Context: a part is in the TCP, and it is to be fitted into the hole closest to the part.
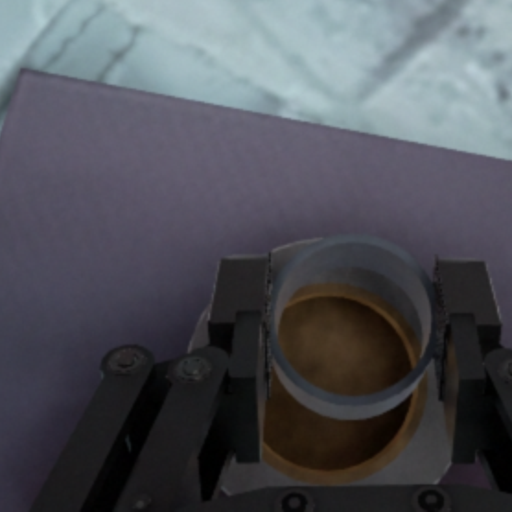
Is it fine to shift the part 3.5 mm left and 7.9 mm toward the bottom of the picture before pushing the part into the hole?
No. Tilt the part's back end 11 degrees toward the bottom of the picture, pivoting on its leading end. Then make that move, and guide it straight in.
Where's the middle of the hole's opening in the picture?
(329, 381)
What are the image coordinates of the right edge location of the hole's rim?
(418, 381)
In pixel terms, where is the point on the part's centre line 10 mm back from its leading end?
(352, 322)
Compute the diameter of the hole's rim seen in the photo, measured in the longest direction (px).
183 px
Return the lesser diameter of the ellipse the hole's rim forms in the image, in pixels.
177 px
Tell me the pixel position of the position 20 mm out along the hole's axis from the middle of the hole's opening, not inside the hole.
(333, 381)
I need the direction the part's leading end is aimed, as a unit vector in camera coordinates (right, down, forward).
[-0.05, 0.40, 0.91]
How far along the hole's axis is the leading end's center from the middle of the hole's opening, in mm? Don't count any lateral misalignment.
Hard to tell from nearly end-on: roughly 0 to 12 mm. A look from the side would help.
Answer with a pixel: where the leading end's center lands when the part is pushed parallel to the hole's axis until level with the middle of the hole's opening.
(349, 338)
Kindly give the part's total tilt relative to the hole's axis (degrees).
11 degrees
